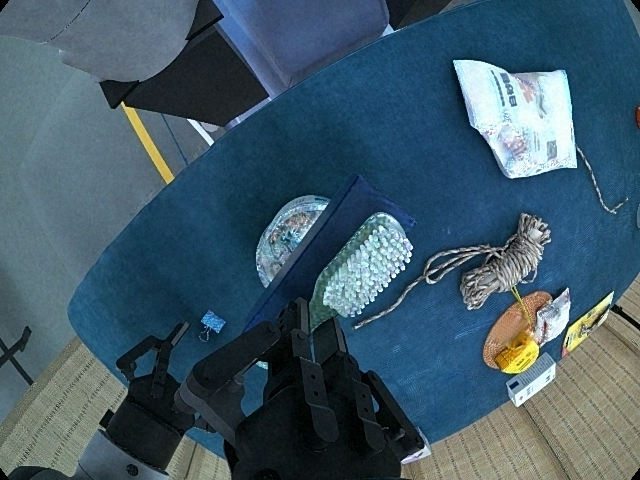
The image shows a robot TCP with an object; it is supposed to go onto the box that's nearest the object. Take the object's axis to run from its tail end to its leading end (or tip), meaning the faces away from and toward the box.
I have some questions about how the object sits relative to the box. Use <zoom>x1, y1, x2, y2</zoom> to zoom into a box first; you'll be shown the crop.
<zoom>120, 60, 450, 390</zoom>
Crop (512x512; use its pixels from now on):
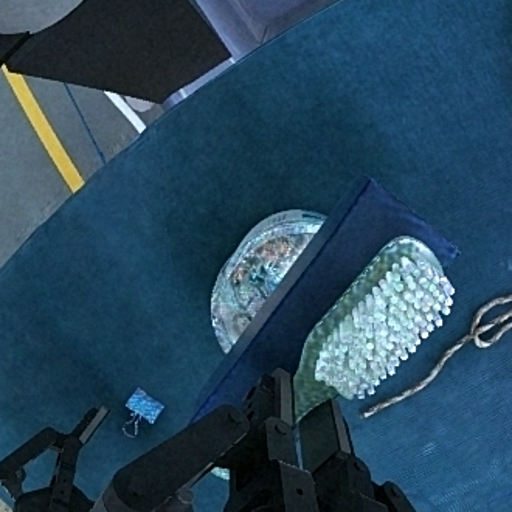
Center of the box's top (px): (312,351)
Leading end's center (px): (307,386)
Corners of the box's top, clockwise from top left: (371,178), (462,252), (269,473), (185,429)
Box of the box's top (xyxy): [185, 178, 462, 473]
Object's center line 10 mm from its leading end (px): (306,401)
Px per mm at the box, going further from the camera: 1.9
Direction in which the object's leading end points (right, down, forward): [0.03, -0.42, 0.91]
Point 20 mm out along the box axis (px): (313,374)
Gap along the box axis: 13.5 mm
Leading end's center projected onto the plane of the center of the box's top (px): (307,371)
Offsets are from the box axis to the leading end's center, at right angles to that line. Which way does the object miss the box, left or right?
left
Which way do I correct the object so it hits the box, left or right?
right
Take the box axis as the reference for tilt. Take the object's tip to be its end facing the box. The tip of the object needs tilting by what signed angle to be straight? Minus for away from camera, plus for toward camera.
-6.1°
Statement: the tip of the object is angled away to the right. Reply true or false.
true
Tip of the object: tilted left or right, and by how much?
Right by 3.6°
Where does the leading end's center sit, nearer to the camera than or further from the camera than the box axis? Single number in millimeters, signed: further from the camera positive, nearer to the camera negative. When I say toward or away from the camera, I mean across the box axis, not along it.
10.4
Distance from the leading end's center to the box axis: 10.8 mm
